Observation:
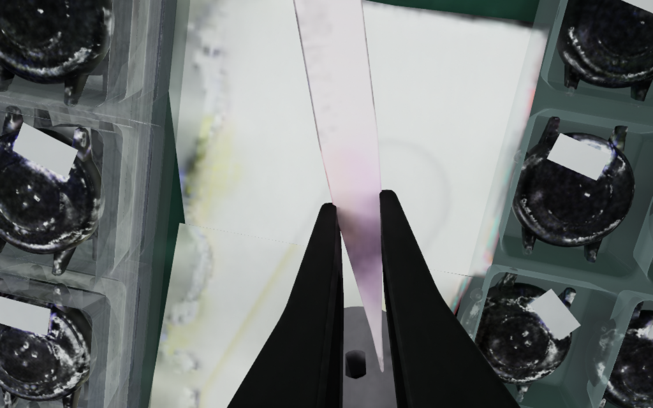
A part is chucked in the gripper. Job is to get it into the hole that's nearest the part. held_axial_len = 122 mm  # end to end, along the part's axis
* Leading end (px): (381, 363)
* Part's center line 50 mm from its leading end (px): (366, 262)
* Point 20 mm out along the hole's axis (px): (348, 333)
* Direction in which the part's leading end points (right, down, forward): [0.15, 0.73, 0.67]
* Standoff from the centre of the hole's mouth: 2 mm
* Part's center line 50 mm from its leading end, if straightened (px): (366, 272)
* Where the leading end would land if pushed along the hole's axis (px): (382, 366)
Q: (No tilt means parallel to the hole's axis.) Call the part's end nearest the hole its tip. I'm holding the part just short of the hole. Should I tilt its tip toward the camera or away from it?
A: Away from the camera.
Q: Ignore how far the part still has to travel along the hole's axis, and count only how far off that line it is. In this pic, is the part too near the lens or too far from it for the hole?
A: Too near
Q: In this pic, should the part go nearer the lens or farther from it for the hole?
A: Farther
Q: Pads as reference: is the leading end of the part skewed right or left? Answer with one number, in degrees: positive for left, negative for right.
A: -3
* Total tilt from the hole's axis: 4°
